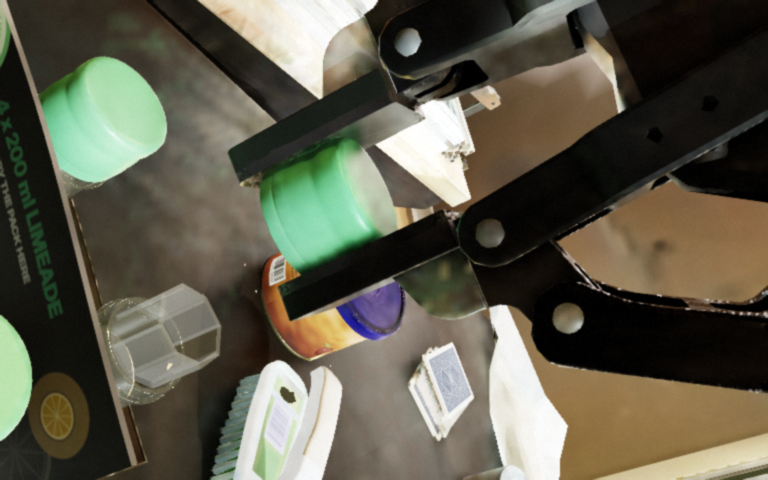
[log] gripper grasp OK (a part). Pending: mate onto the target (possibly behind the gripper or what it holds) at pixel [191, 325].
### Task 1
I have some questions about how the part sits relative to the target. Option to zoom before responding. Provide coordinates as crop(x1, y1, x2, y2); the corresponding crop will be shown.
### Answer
crop(60, 60, 480, 480)
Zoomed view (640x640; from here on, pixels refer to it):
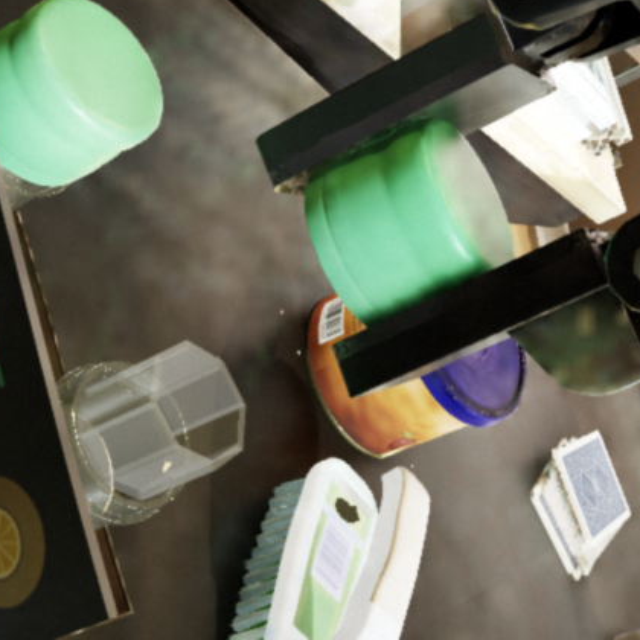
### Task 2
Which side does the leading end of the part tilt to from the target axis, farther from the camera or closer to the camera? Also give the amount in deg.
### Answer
Closer, 4°
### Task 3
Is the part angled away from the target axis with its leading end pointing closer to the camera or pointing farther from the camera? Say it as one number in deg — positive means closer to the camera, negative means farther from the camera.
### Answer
+4
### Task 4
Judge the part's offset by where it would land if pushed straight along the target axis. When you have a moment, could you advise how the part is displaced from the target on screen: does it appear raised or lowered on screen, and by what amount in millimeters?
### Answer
Raised, 10 mm
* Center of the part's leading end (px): (357, 251)
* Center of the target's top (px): (200, 404)
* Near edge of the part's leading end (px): (319, 266)
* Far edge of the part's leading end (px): (390, 240)
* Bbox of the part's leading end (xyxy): [302, 168, 407, 336]
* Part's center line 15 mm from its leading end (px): (451, 208)
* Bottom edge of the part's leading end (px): (396, 334)
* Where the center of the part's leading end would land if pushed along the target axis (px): (176, 339)
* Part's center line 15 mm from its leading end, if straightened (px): (448, 208)
